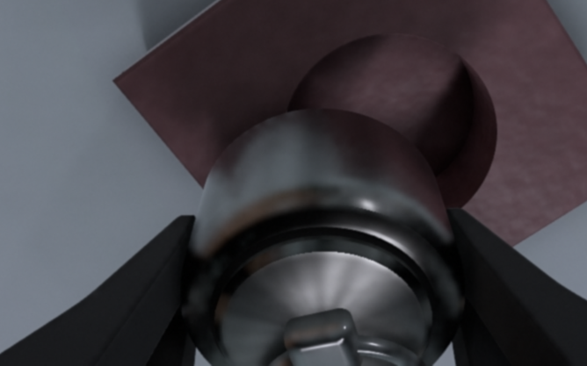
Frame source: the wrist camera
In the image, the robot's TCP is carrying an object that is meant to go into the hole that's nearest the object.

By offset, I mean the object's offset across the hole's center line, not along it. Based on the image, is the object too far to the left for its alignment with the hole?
Yes

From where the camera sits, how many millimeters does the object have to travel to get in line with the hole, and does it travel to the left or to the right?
15.7 mm, to the right

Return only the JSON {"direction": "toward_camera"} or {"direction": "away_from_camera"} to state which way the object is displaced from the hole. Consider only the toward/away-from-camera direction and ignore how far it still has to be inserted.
{"direction": "away_from_camera"}

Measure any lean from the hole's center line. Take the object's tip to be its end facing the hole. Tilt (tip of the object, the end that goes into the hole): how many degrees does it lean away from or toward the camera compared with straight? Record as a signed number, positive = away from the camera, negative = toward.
-9°

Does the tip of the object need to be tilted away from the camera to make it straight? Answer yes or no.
yes
